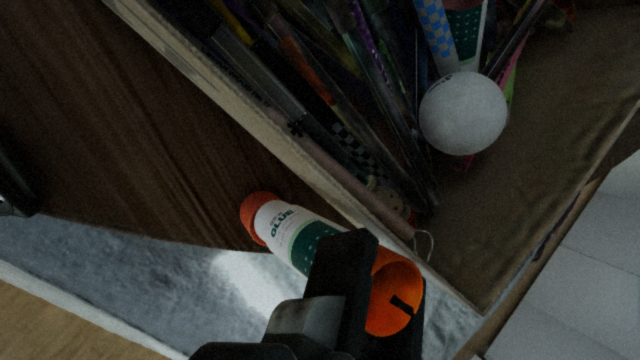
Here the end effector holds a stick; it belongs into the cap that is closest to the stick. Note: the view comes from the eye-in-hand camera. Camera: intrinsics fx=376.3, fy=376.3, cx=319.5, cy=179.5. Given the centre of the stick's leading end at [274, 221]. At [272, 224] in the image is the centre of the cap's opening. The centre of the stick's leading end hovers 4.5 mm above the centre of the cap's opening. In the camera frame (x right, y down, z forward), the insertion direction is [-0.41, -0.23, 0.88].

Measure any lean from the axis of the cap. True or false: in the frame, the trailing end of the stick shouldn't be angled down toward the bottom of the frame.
False
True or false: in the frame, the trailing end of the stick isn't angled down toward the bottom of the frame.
True
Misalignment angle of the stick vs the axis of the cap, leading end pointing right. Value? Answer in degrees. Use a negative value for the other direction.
-5
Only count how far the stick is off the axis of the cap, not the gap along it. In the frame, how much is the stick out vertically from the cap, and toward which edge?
3 mm, toward the top edge
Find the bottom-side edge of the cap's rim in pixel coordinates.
[273, 244]
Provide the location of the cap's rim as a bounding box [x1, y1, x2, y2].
[251, 203, 292, 244]
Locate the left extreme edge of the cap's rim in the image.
[250, 227]
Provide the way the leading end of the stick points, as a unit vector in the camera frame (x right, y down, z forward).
[-0.48, -0.15, 0.87]
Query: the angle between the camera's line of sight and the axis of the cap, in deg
26°
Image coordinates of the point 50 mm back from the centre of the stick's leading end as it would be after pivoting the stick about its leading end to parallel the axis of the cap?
[310, 259]
